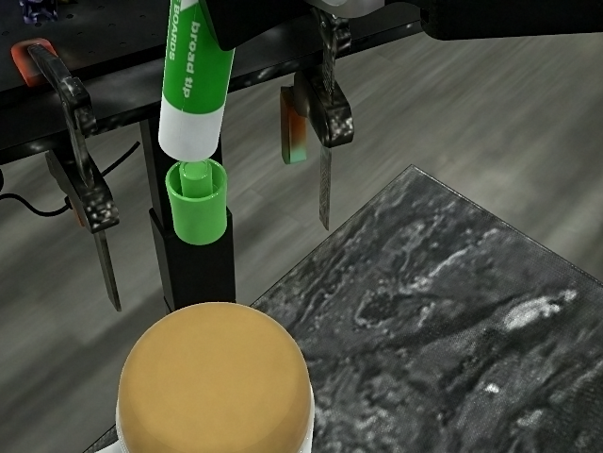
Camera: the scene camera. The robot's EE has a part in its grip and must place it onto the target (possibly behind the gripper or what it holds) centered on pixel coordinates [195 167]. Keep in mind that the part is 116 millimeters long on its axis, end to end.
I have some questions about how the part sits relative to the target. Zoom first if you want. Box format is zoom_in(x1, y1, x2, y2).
zoom_in(120, 40, 280, 200)
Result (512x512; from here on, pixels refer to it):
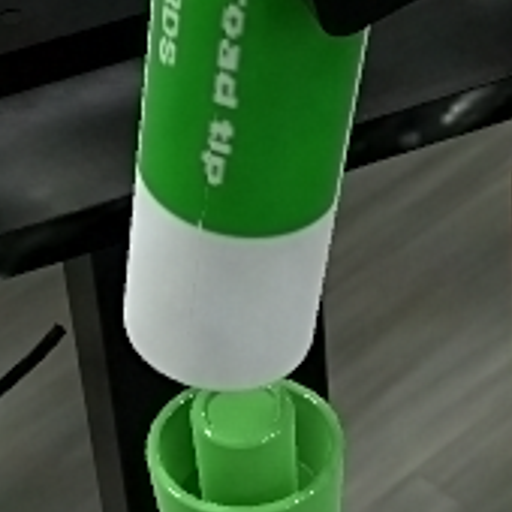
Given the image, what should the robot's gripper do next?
Tilt the part's back end 9° left, pivoting on its bottom. Move the part 1.6 mm right and 1.2 mm away from the camera. Then push it straight on.
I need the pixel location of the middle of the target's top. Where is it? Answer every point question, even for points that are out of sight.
(242, 407)
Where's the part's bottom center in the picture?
(218, 327)
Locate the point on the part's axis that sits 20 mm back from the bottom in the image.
(241, 159)
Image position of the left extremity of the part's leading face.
(122, 323)
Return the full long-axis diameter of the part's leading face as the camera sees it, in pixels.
190
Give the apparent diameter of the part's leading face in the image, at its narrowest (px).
133
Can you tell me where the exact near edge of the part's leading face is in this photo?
(223, 396)
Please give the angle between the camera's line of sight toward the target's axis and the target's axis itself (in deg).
44
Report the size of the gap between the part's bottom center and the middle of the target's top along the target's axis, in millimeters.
11.8
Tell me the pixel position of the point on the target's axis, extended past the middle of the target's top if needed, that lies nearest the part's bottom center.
(234, 316)
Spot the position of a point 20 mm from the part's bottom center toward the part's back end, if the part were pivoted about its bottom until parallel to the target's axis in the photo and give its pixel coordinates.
(203, 155)
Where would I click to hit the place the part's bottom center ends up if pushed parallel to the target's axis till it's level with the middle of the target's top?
(226, 417)
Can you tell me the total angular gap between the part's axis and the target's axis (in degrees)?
9
